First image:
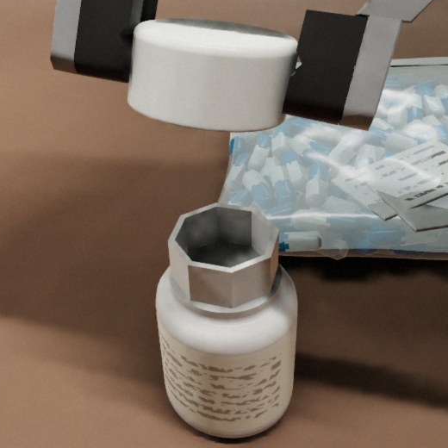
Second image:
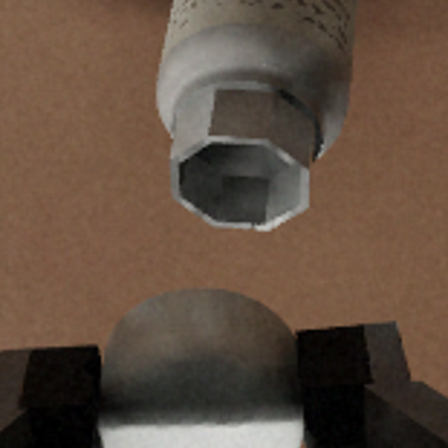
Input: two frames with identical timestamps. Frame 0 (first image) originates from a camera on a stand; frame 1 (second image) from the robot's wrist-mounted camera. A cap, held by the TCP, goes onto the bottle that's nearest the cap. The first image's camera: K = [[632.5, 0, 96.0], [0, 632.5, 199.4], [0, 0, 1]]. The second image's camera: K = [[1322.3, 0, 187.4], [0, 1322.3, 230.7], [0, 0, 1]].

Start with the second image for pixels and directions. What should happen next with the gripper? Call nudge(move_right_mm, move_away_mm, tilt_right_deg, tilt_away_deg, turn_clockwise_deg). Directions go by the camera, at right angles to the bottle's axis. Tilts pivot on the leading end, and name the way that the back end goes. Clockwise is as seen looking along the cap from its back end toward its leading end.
nudge(1.6, -3.1, -5, 16, 0)
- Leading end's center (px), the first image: (205,108)
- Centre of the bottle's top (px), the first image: (223,235)
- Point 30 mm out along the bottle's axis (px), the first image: (219,115)
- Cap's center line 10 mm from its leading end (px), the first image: (212,54)
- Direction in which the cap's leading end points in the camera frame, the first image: [-0.07, 0.91, 0.41]
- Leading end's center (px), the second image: (202,363)
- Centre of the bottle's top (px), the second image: (239,185)
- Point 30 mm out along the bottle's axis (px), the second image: (217,336)
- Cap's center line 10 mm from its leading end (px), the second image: (200,410)
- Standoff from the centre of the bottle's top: 33.1 mm
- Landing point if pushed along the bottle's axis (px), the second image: (228,195)
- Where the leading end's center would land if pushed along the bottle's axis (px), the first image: (211,242)
